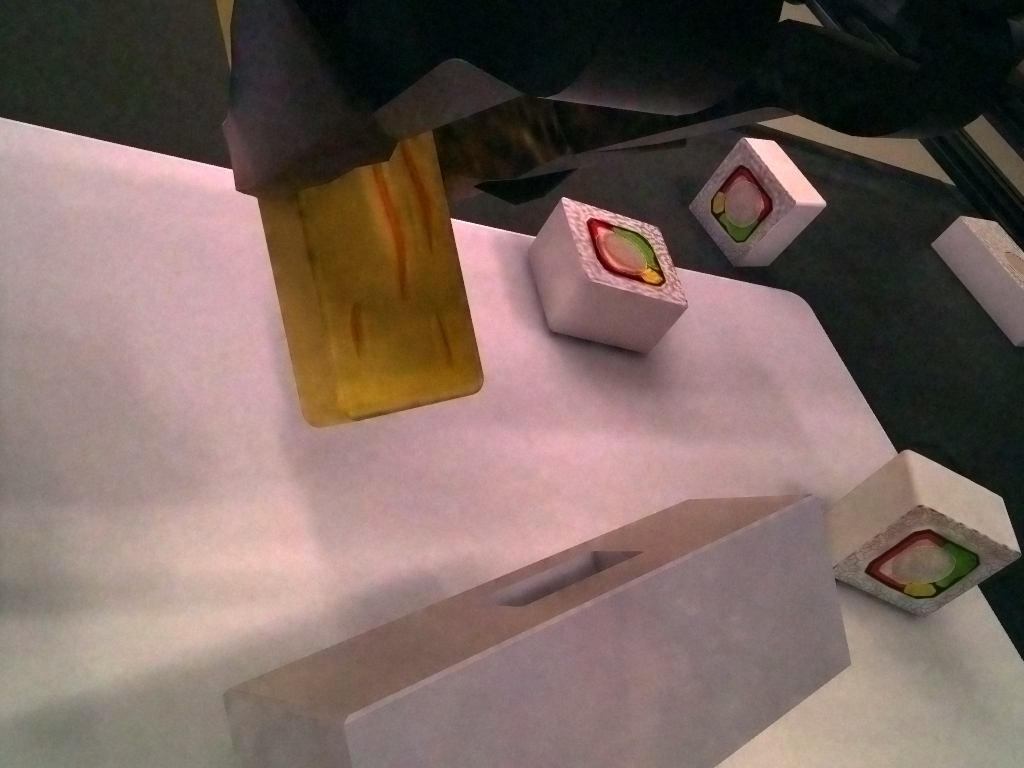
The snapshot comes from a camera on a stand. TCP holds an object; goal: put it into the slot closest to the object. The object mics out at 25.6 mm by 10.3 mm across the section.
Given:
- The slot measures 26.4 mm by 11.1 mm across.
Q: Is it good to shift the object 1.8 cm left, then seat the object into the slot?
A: No. That move goes the wrong way. Shift the object 1.8 cm right. Then guide it straight in.

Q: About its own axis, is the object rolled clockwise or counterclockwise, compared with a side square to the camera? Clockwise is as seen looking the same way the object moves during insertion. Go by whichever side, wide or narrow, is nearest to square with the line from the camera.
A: Counterclockwise

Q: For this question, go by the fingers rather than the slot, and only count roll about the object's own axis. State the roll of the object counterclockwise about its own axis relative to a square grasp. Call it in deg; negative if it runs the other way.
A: -5
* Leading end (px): (399, 411)
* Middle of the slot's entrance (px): (560, 576)
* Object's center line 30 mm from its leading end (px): (356, 206)
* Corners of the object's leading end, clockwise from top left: (306, 431), (444, 400), (487, 392), (345, 424)
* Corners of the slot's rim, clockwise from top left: (468, 603), (591, 551), (646, 551), (522, 607)
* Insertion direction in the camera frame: [0.20, 0.98, 0.02]
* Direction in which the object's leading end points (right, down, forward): [0.20, 0.98, 0.01]
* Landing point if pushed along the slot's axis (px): (439, 602)
